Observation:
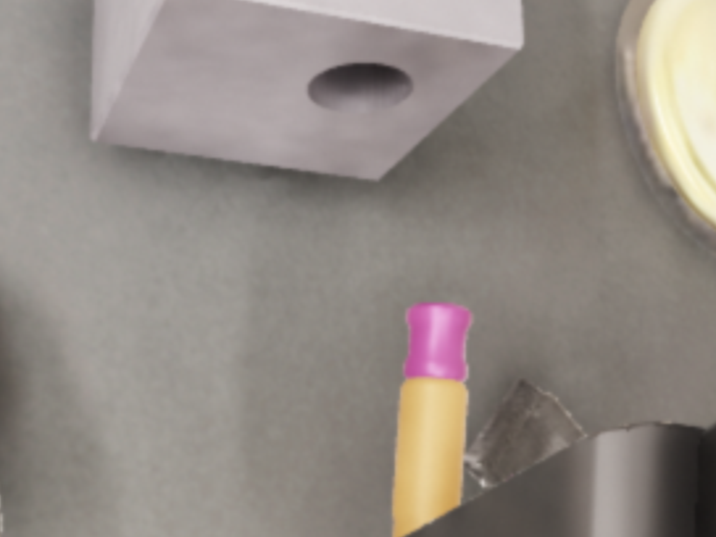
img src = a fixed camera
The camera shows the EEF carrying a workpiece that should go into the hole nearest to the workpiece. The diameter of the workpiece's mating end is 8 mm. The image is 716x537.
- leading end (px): x=439, y=307
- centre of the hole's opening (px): x=359, y=88
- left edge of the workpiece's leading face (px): x=407, y=305
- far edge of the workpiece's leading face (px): x=439, y=313
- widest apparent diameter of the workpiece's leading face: 65 px
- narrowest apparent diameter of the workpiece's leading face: 12 px
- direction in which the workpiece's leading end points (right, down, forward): [0.08, -0.99, 0.08]
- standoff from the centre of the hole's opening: 30.0 mm
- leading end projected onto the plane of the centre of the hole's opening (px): x=431, y=78
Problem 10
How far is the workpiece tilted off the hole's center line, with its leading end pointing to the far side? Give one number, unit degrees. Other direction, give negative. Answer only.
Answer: -7
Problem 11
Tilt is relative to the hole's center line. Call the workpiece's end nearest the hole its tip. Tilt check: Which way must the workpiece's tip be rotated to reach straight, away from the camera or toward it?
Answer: The tip must be rotated 7° away from the camera.
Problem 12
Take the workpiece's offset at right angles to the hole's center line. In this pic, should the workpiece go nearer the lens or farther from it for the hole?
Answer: Farther
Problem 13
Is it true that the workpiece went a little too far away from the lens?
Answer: No
